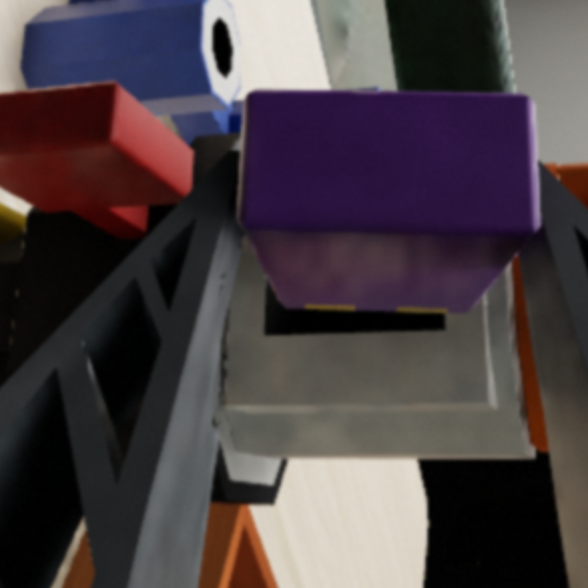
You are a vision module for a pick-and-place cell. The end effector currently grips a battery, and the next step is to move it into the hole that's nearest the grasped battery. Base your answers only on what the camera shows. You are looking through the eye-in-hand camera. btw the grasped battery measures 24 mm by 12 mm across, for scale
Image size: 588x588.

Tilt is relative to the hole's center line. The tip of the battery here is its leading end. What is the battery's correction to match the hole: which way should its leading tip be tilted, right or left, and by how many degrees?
Right, 13.1 degrees
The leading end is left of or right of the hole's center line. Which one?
Right
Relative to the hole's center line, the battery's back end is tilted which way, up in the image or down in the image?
Down
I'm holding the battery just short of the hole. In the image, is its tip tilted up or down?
Up
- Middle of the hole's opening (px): (352, 284)
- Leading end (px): (376, 263)
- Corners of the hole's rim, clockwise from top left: (265, 241), (442, 231), (446, 331), (263, 336)
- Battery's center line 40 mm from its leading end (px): (384, 185)
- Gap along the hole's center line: 13 mm
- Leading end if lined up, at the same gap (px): (328, 263)
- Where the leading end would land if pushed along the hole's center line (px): (395, 284)
